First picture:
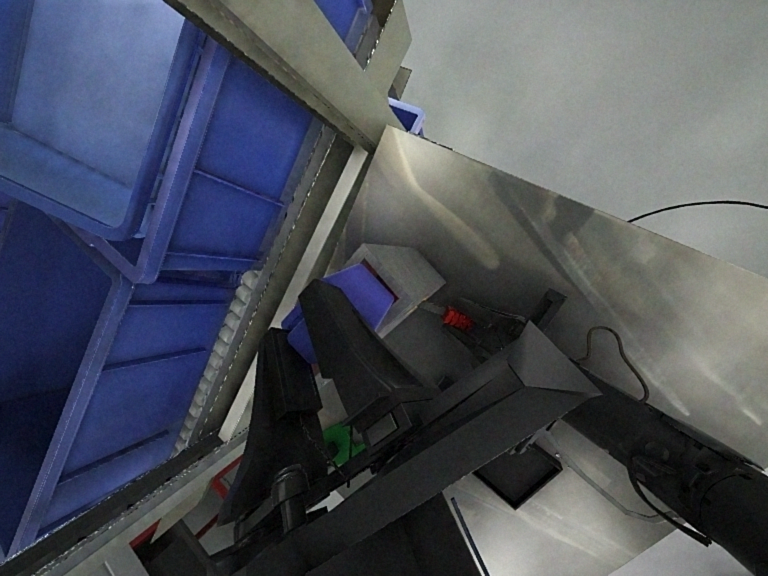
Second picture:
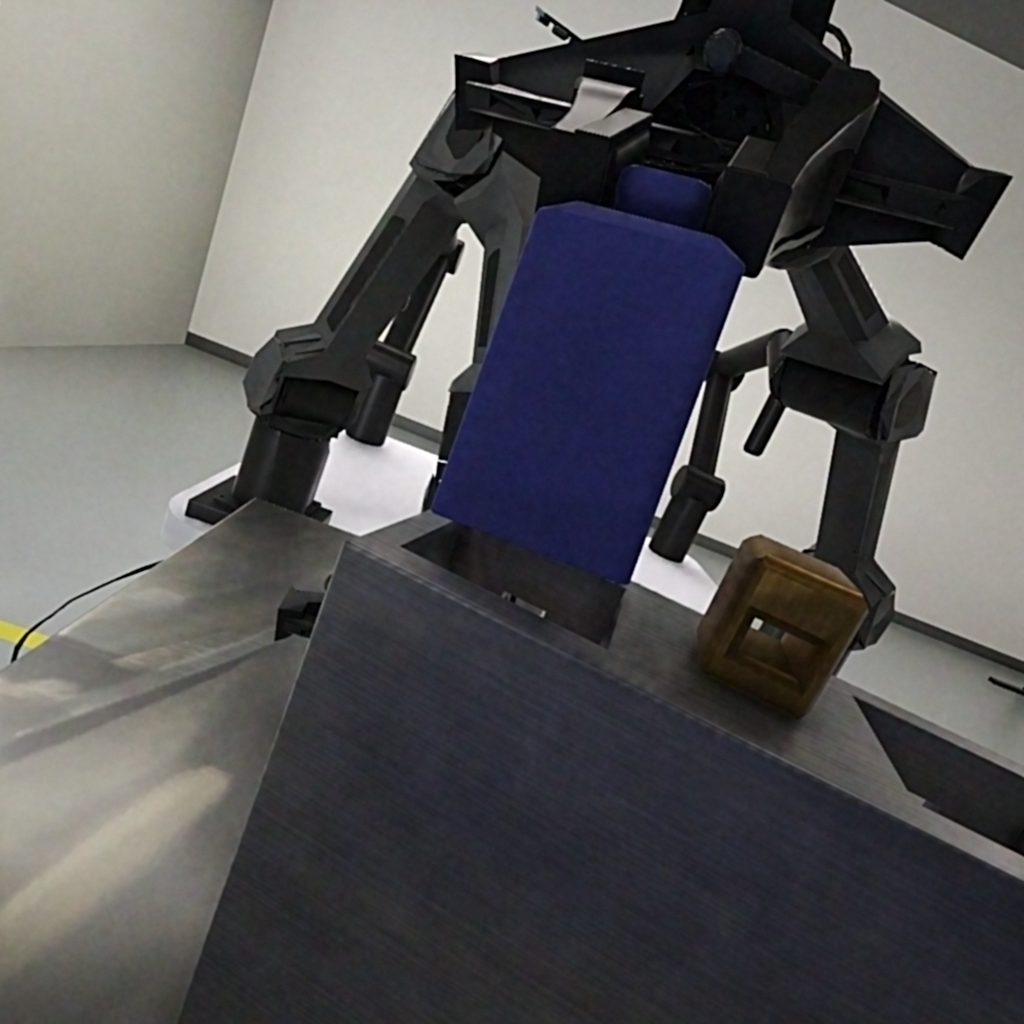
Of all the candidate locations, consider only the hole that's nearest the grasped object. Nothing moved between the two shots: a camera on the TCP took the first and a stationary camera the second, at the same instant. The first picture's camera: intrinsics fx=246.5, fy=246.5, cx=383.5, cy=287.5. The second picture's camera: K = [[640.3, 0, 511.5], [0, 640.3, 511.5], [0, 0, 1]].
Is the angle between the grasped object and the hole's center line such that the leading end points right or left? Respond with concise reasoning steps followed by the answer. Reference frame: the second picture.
Leading end at (539,546)
50 mm back along its center line: (612,345)
If it were straight, that would be at (627,342)
The difference has a component of 13.3 px left
At about 4.45 px/mm, that's 13.3 / 4.45 = 3.0 mm
Its rear end leans asin(3.0 / 50) = 3° that way, so its leading end points right
Answer: Right

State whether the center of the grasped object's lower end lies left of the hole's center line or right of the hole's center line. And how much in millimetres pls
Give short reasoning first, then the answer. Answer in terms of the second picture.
Leading end at (539,546), hole at (527,569)
Gap along the axis ≈ 6.4 mm
Pushed straight in, it lands at (528,570)
Its miss has a component of 1.7 px right
Scale that way ≈ 4.21 px/mm
Offset = 1.7 / 4.21 = 0.4 mm
Answer: Right, 0.4 mm

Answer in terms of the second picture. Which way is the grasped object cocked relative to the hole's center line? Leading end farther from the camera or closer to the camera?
Closer
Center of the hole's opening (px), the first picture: (363,296)
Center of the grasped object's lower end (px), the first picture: (359,298)
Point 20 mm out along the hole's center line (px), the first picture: (351,300)
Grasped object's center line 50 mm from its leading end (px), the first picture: (337,317)
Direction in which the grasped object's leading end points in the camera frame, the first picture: [0.20, -0.21, 0.96]
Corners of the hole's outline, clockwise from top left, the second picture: (400,546), (470,513), (627,588), (606,648)
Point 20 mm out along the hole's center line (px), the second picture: (559,493)
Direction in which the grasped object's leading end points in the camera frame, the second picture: [-0.34, 0.94, 0.03]
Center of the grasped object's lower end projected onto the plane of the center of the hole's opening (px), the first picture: (363,296)

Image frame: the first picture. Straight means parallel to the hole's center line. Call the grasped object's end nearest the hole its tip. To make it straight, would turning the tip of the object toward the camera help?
Yes

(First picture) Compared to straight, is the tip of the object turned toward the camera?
No
